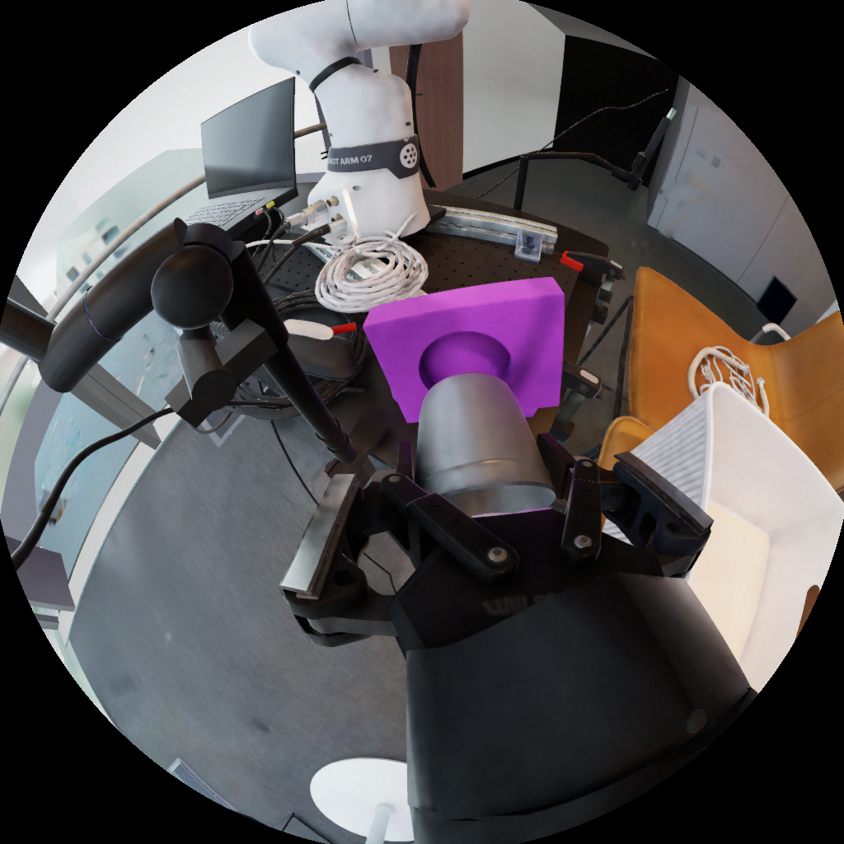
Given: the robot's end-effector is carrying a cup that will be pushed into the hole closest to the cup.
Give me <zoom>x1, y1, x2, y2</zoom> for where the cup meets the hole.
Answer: <zoom>320, 290, 620, 590</zoom>
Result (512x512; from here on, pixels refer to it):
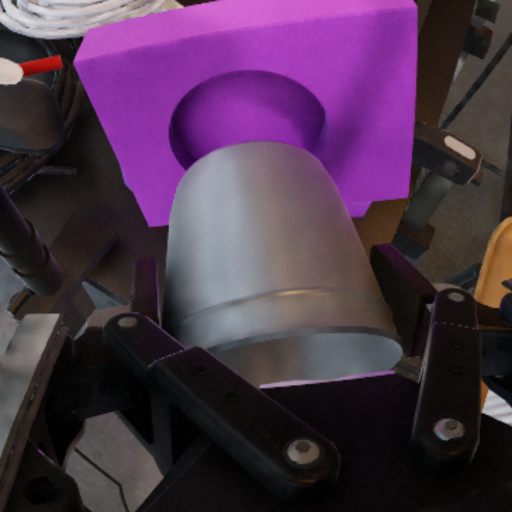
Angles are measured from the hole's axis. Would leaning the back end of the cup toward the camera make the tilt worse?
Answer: No
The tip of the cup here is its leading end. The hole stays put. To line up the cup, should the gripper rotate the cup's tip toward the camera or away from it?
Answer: Rotate the tip 7° away from the camera.
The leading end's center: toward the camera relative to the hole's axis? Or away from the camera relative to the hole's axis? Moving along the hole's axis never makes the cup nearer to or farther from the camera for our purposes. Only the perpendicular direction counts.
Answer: Away
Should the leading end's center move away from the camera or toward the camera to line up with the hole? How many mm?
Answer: Toward, 3.0 mm
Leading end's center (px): (251, 190)
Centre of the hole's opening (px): (249, 137)
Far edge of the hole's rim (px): (251, 193)
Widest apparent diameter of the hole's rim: 161 px
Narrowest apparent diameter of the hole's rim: 123 px
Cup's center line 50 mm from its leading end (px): (272, 313)
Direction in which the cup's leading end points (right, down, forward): [-0.05, -0.83, 0.56]
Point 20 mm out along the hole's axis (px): (250, 171)
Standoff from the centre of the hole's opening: 26.7 mm
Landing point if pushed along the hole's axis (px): (249, 143)
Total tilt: 10 deg
